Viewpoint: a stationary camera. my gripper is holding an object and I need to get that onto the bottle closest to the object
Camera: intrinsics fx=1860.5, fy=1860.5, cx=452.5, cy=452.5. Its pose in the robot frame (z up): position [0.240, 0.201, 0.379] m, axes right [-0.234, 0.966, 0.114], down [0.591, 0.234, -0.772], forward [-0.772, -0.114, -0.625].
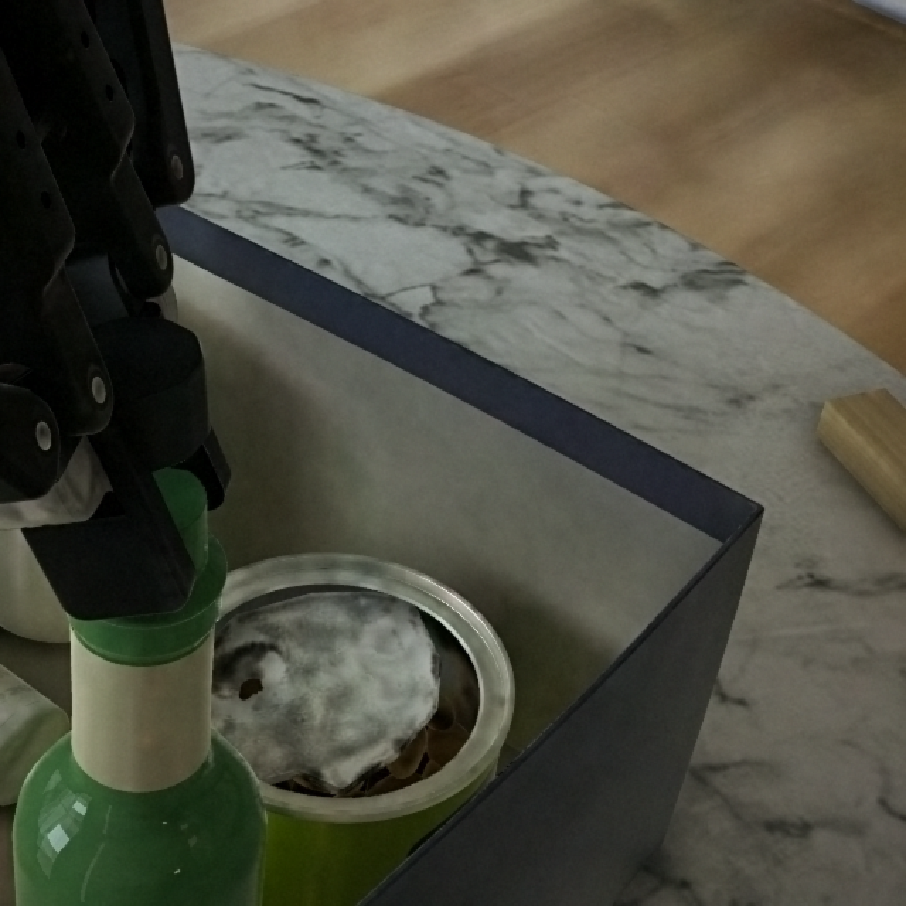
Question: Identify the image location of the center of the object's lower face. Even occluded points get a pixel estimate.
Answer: (138, 431)
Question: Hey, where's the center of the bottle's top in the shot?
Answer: (144, 496)
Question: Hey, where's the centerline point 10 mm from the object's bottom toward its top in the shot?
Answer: (132, 380)
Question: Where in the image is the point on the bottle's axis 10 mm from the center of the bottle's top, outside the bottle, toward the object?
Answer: (145, 449)
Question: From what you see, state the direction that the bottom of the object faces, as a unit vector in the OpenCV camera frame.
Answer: [-0.01, 0.78, 0.62]
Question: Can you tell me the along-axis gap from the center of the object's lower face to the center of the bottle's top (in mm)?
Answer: 14.6 mm
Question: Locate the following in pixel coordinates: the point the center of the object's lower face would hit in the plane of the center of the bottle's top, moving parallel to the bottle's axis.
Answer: (137, 502)
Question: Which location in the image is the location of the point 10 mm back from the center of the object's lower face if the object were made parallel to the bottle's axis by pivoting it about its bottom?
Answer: (138, 381)
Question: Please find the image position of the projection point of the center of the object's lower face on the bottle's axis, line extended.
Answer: (145, 426)
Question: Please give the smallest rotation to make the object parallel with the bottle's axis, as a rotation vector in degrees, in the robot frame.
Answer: [-6, -1, 0]
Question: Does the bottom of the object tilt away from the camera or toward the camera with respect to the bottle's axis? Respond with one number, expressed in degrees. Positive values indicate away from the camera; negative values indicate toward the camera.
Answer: -1
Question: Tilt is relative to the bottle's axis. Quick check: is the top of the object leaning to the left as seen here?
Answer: Yes.
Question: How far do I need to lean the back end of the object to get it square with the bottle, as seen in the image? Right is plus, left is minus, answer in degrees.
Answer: 6°
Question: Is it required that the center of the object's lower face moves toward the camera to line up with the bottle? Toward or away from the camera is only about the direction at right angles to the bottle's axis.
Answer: no
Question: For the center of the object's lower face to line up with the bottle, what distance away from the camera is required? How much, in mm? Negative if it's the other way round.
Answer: 1.4
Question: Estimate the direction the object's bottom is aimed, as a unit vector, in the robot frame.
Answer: [-0.02, 0.10, -0.99]
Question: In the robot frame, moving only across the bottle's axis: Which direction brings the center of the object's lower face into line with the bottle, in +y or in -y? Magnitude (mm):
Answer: +y, 0.6 mm
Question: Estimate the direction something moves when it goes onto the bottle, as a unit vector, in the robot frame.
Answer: [0.00, 0.00, -1.00]
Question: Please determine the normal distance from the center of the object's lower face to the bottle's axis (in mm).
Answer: 1.8 mm
